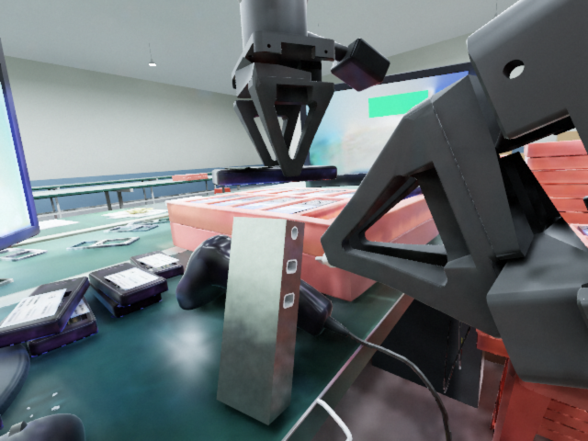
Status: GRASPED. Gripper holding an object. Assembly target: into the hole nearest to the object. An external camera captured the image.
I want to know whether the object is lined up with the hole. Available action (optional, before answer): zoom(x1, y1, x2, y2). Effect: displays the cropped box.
zoom(250, 210, 350, 310)
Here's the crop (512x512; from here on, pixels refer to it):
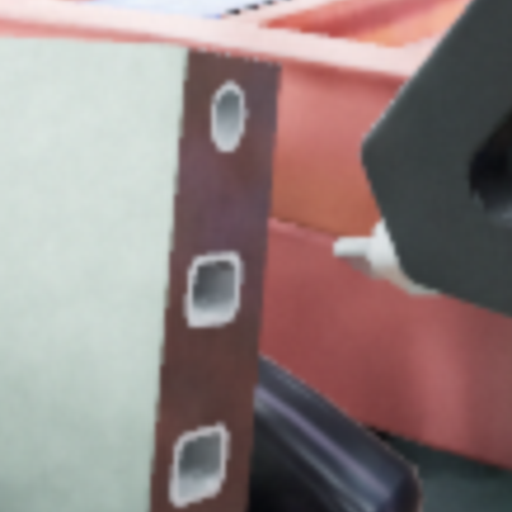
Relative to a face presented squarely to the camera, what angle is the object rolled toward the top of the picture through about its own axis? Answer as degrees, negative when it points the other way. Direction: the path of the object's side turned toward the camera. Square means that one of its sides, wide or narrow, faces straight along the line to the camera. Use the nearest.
25
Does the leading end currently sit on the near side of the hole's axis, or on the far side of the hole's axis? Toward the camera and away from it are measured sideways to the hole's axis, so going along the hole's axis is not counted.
Near side
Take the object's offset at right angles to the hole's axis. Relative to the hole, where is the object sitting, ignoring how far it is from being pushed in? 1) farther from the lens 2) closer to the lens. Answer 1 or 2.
2
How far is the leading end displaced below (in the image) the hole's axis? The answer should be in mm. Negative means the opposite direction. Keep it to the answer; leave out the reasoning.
-5.2
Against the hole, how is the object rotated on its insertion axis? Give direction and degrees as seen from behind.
Clockwise 25°
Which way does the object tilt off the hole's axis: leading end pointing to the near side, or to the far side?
Far side
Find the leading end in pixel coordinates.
(353, 259)
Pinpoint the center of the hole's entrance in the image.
(214, 289)
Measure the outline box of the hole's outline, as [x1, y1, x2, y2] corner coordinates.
[191, 260, 235, 320]
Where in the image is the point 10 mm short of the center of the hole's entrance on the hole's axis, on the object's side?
(292, 301)
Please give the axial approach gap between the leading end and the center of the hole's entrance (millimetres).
18.2 mm
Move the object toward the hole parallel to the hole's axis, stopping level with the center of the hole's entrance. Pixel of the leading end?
(205, 240)
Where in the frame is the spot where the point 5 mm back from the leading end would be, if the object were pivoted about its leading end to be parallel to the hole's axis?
(397, 265)
